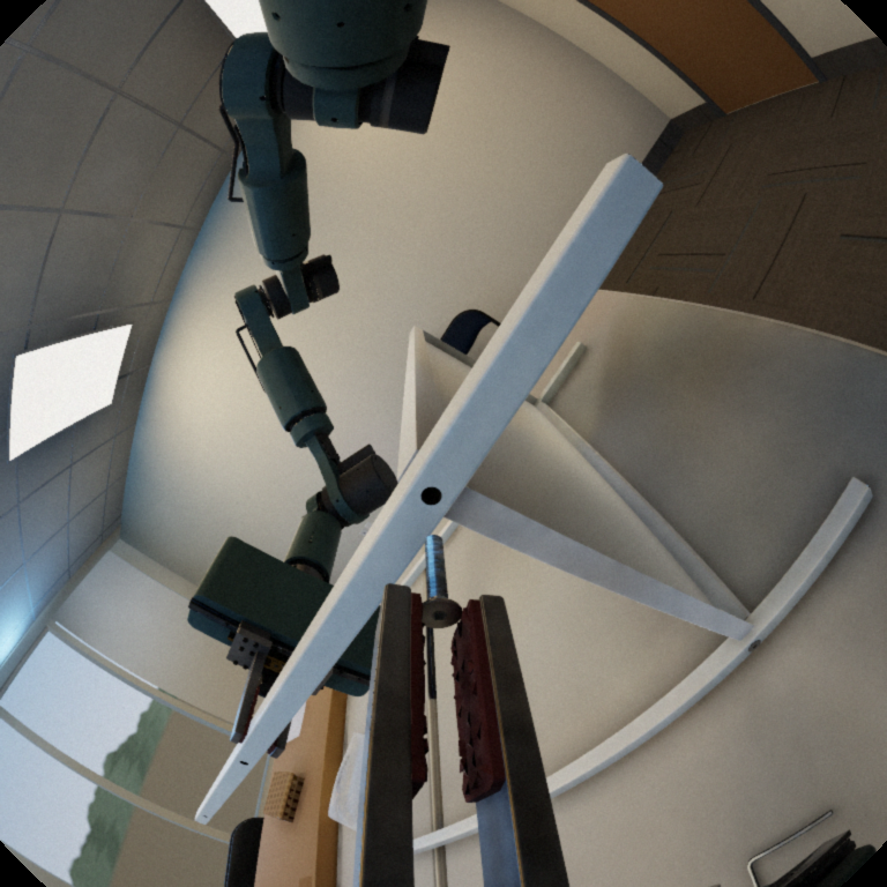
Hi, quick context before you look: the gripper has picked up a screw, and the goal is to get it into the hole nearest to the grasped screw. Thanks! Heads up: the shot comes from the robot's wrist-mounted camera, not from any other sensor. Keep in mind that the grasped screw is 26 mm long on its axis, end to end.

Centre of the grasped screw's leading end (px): [433, 540]
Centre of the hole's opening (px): [431, 496]
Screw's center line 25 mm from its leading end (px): [438, 612]
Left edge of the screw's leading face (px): [424, 540]
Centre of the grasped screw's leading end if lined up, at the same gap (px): [434, 531]
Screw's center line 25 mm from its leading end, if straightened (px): [439, 604]
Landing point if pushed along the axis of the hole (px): [430, 503]
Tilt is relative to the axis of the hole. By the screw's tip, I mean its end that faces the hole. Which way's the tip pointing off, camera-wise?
Toward the camera.
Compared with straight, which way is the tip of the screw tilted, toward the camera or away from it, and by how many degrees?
Toward the camera, 5.9°
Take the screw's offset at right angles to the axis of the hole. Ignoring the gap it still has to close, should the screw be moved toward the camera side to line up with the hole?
Yes
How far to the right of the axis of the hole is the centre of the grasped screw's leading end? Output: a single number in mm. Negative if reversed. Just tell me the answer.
-0.5
